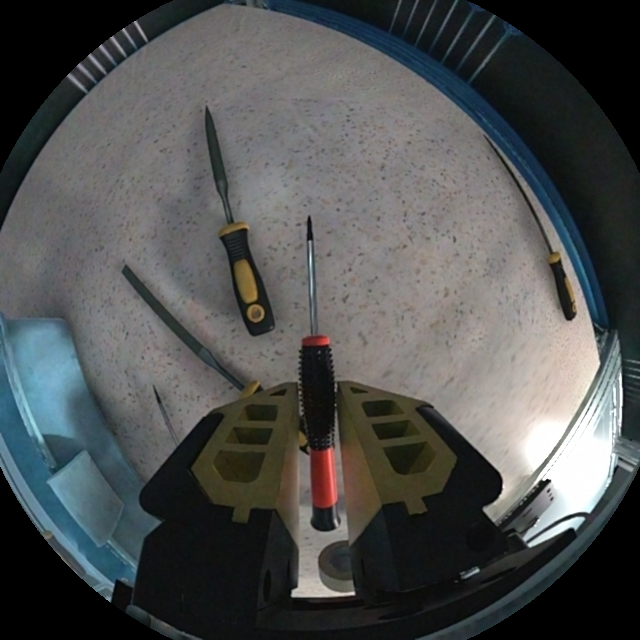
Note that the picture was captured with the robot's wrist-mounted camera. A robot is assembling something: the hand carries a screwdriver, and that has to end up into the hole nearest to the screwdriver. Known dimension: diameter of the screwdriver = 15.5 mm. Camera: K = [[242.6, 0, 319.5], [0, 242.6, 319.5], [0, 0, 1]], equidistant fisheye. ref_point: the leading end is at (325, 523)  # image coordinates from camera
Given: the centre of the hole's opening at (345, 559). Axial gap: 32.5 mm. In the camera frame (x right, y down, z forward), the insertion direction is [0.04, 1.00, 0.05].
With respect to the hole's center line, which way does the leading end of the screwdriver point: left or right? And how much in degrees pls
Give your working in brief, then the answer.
Leading end at (325, 523)
50 mm back along its center line: (320, 442)
If it were straight, that would be at (321, 447)
The difference has a component of 1.3 px left
At about 2.45 px/mm, that's 1.3 / 2.45 = 0.5 mm
Its back end leans asin(0.5 / 50) = 1° that way, so its leading end points right
Final answer: right, 1 degree
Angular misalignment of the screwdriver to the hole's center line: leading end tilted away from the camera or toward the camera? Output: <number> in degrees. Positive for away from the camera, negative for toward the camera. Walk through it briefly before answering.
If it were straight, the screwdriver would be seen about 39° from end-on
It's seen about 43° from end-on
Its back end leans 43 - 39 = 4° away from the camera, so its leading end points toward the camera
Final answer: -4
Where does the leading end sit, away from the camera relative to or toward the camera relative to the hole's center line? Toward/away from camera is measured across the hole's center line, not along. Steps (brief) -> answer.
Leading end at (325, 523), hole at (345, 559)
Gap along the axis ≈ 32.5 mm
Pushed straight in, it lands at (327, 553)
Its miss has a component of 6.2 px away from the camera
Scale that way ≈ 1.29 px/mm
Offset = 6.2 / 1.29 = 4.8 mm
Final answer: away
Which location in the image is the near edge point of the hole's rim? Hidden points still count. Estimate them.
(346, 572)
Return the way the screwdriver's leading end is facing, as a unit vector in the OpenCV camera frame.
[0.05, 1.00, -0.02]
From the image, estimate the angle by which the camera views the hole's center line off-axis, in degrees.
30 degrees
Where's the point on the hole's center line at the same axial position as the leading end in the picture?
(347, 529)
